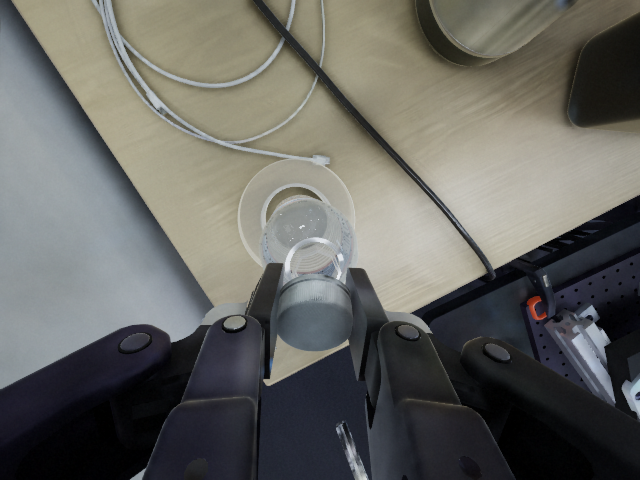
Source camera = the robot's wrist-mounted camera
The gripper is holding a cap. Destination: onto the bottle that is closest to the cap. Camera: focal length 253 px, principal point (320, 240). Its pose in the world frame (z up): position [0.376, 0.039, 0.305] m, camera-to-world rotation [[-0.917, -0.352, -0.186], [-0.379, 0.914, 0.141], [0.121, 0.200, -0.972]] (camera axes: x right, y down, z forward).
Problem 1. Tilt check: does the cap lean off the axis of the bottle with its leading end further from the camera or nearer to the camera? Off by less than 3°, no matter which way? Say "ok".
Nearer
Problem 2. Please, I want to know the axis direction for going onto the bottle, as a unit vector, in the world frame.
[0.00, 0.00, -1.00]
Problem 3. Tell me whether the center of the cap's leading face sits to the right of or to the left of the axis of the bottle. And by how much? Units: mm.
4.2 mm left
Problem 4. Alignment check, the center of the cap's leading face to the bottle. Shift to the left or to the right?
Right
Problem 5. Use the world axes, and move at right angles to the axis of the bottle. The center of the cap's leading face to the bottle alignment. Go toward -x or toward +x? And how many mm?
2.1 mm -x
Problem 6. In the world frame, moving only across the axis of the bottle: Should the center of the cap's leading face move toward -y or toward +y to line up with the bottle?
-y
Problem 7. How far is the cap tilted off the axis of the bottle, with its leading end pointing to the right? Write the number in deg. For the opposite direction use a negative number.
10
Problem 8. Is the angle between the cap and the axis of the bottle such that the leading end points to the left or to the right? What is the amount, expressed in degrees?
10° right
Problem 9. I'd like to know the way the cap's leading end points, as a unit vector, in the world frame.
[0.05, -0.36, -0.93]
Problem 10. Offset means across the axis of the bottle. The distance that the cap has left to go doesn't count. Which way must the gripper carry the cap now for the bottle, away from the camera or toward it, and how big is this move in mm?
Toward the camera, 2.1 mm.
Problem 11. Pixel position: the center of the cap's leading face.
(314, 302)
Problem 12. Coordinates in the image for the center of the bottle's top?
(317, 273)
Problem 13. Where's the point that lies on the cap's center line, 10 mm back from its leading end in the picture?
(314, 323)
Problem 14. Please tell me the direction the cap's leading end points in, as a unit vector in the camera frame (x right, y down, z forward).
[-0.02, -0.53, 0.85]
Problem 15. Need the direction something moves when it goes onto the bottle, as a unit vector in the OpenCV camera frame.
[-0.12, -0.20, 0.97]
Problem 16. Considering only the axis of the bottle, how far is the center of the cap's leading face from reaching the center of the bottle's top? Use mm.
23.9 mm
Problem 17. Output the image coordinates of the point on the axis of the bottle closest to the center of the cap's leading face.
(324, 294)
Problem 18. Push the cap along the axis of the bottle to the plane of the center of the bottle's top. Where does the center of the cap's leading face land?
(309, 280)
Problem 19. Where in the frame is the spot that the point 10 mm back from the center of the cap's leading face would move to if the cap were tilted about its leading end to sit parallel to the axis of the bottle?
(317, 315)
